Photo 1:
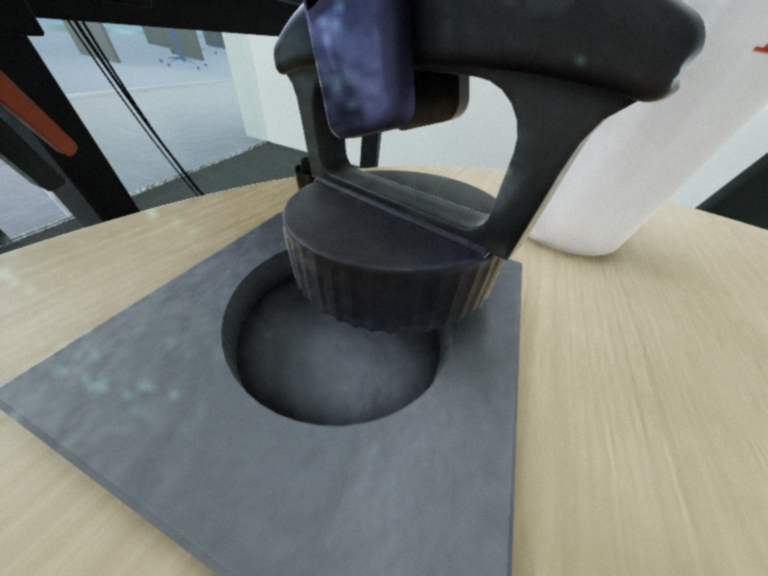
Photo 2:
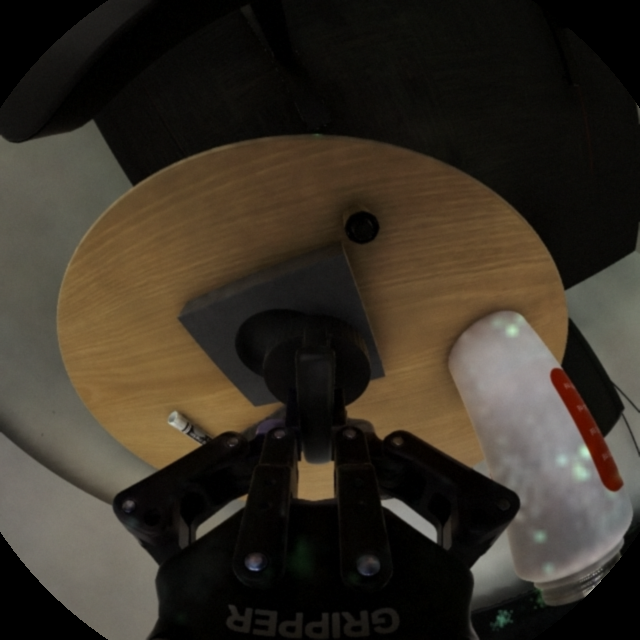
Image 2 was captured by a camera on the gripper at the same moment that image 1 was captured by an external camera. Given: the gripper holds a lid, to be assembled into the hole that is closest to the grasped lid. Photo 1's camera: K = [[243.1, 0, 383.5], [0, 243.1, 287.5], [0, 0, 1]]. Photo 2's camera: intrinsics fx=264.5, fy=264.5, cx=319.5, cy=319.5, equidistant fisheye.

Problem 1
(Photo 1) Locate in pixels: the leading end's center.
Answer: [393, 259]
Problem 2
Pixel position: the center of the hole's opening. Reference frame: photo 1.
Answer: [345, 304]
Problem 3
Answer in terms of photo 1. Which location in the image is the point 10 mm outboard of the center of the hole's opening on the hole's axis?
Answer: [346, 284]
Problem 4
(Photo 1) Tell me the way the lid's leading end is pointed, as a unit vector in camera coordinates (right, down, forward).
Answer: [-0.03, 0.74, 0.67]
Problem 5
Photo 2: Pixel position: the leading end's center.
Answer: [316, 357]
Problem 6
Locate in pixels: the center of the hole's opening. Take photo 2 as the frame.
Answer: [284, 350]
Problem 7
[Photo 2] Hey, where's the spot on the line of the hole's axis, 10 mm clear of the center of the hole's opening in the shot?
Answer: [283, 360]
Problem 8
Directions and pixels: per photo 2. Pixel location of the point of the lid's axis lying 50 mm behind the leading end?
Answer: [316, 414]
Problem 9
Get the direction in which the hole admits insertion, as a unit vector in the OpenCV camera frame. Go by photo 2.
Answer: [-0.02, -0.61, 0.79]
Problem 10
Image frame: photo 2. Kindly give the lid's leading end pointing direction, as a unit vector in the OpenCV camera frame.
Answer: [-0.01, -0.50, 0.86]
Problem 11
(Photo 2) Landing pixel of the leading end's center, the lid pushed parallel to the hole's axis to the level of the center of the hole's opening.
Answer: [316, 349]
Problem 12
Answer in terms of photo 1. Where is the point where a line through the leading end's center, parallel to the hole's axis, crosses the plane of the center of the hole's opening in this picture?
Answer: [389, 274]
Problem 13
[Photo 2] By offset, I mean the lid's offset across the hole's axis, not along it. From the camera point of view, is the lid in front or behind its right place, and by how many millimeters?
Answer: In front, 3 mm
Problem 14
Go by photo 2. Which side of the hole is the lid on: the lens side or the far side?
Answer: the lens side
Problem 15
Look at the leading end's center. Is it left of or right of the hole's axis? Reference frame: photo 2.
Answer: right
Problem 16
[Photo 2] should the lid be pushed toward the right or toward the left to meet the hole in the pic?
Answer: toward the left
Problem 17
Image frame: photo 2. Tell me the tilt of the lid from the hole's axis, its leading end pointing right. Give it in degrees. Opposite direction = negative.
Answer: 1
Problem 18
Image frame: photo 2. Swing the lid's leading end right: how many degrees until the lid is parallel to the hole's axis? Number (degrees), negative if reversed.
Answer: -1
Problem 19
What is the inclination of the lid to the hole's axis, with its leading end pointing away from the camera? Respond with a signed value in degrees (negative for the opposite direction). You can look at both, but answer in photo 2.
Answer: 8
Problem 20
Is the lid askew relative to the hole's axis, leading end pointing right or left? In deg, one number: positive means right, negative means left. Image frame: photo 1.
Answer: 6
